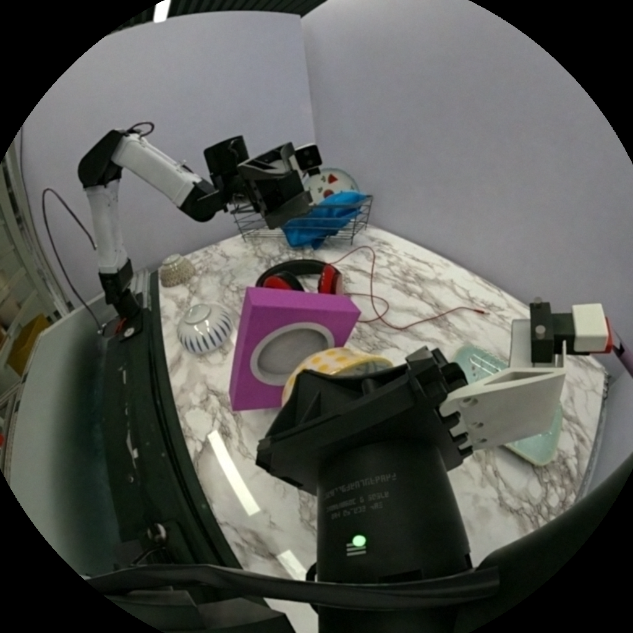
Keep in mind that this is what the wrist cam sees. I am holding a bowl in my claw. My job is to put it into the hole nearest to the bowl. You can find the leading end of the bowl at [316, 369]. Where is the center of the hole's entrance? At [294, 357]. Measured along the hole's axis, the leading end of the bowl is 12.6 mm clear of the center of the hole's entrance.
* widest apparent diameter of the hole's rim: 75 px
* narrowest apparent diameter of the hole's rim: 48 px
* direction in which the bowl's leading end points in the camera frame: [-0.46, -0.54, 0.70]
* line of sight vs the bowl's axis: 55°
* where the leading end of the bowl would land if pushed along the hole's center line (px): [311, 361]

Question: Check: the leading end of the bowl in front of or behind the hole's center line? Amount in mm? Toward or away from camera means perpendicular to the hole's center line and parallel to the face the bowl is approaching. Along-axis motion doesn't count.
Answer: behind, 19.0 mm

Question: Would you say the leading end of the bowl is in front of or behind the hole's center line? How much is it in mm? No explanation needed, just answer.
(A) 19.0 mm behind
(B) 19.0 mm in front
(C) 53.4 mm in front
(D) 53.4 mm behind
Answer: A

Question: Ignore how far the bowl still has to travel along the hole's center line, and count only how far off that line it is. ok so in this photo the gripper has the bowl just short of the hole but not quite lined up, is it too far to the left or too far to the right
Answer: too far to the right

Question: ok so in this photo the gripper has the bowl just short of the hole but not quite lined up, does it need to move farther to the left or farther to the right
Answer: farther to the left

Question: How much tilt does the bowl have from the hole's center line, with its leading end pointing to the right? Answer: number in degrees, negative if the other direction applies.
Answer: -5

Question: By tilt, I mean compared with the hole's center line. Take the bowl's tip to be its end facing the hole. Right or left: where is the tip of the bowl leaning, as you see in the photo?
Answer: left
